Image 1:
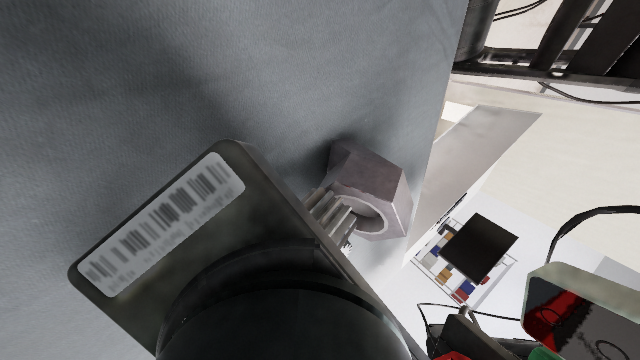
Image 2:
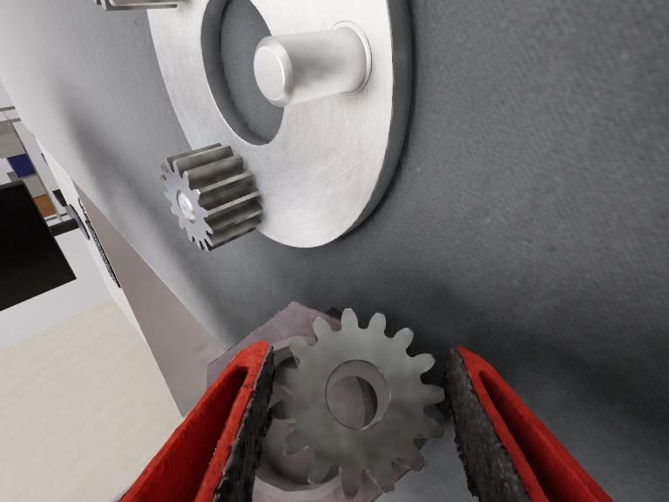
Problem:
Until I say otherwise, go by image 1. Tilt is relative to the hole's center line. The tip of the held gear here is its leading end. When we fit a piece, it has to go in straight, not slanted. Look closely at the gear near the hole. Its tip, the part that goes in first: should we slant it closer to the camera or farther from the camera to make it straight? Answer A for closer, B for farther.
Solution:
A
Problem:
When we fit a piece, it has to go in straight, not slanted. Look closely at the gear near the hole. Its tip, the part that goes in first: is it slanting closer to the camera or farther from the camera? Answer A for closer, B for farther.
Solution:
B
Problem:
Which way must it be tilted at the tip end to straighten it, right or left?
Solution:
left
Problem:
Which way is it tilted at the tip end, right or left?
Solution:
right
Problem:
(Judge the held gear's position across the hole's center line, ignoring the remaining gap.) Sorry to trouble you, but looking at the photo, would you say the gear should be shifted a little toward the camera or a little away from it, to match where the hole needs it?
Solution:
away
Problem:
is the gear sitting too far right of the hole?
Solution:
no
